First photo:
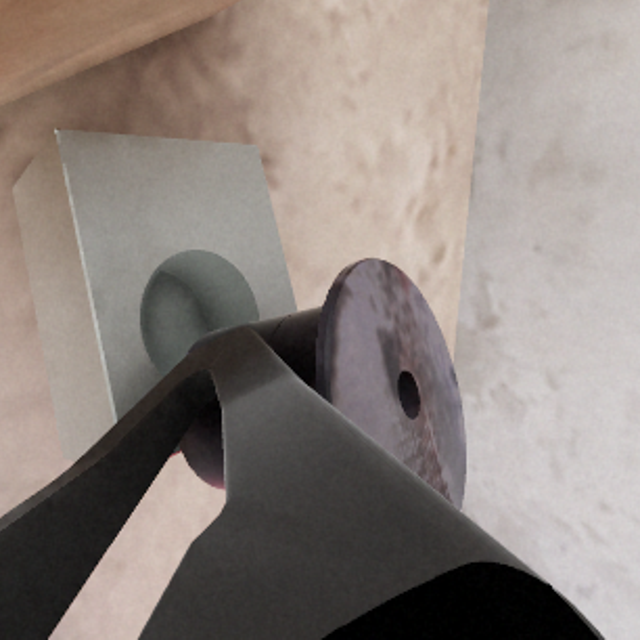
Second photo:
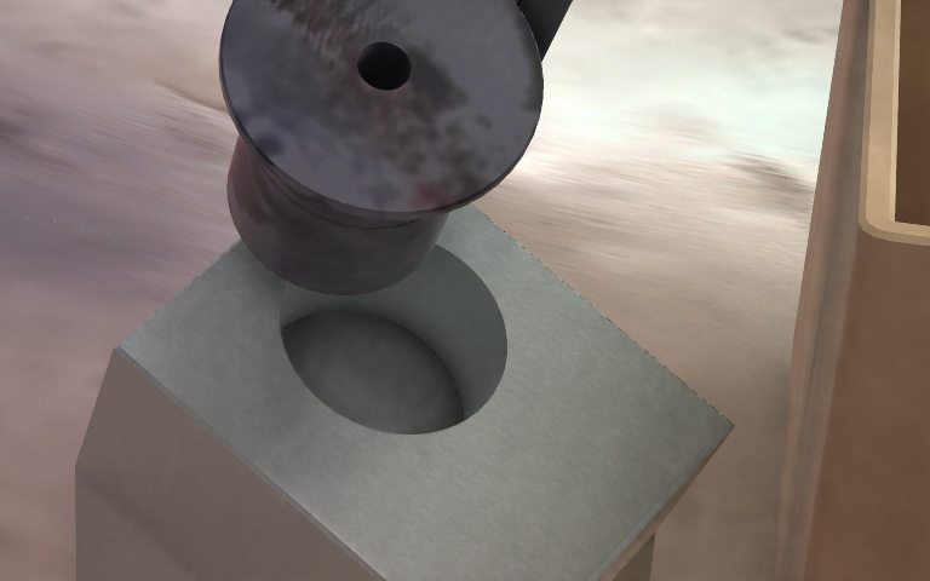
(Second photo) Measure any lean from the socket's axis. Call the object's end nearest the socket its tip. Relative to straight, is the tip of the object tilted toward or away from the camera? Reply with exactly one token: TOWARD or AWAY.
AWAY
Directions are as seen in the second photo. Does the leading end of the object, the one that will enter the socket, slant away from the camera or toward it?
away
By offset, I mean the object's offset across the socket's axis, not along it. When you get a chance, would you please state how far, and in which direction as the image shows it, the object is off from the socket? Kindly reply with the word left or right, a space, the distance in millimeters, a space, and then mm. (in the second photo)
left 17 mm
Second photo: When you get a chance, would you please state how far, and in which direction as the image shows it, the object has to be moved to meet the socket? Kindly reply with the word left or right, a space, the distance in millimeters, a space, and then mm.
right 17 mm
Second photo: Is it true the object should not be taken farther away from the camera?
Yes
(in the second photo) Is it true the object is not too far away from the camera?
No
